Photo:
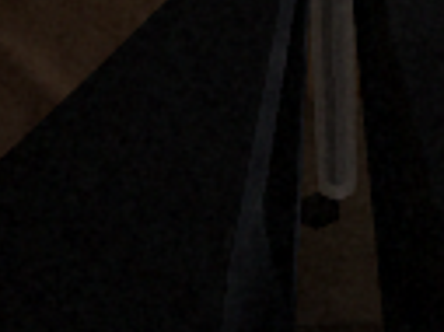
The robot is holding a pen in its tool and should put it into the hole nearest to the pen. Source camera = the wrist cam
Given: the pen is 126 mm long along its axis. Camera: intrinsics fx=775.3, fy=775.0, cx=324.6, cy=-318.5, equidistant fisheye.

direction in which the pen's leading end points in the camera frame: [0.03, 0.97, 0.24]
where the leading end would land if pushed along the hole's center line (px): (339,227)
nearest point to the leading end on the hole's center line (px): (313,171)
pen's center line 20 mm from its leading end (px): (335,118)
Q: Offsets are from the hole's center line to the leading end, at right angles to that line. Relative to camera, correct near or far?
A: Far
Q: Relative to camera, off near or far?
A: Near
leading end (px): (337,188)
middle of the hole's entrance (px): (317,210)
